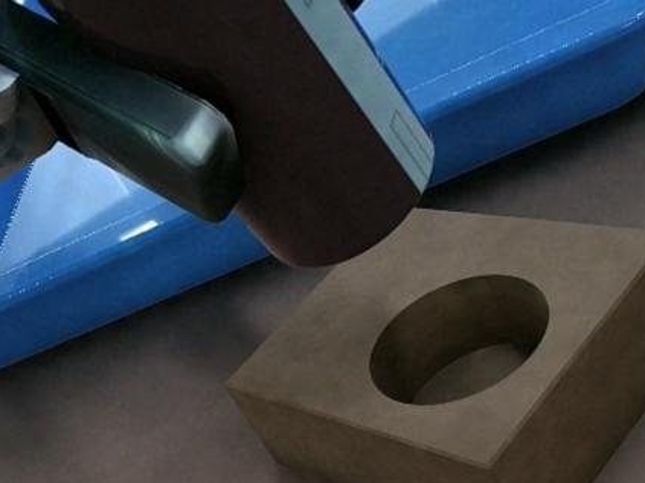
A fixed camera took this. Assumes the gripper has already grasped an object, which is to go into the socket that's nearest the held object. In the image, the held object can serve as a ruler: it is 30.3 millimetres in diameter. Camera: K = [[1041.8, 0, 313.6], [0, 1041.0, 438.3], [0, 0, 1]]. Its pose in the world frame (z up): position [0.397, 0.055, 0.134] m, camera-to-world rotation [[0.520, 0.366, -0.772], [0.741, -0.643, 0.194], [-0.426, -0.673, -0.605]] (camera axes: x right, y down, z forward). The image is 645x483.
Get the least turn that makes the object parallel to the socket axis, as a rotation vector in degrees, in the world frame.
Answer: [-13, -6, 0]

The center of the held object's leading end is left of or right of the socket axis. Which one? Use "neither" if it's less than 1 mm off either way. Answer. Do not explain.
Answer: left

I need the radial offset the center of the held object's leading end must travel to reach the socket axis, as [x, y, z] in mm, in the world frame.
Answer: [0.2, 6.0, 0.0]

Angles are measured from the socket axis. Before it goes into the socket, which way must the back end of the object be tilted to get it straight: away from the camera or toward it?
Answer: The back end must be tilted 11° away from the camera.

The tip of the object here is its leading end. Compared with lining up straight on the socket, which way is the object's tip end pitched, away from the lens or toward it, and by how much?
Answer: Away from the lens, 11°

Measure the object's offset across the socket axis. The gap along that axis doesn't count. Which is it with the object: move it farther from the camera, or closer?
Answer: Move it farther from the camera, 2.3 mm.

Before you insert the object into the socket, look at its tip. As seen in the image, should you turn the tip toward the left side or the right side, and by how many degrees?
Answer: The left side, 9 degrees

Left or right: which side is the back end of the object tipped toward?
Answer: Left
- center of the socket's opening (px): (456, 336)
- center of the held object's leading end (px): (348, 190)
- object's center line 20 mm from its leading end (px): (277, 100)
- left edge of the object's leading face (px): (268, 245)
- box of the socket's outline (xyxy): [369, 275, 549, 405]
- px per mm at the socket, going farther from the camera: 3.3
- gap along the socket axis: 3.59 cm
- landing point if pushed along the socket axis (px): (431, 357)
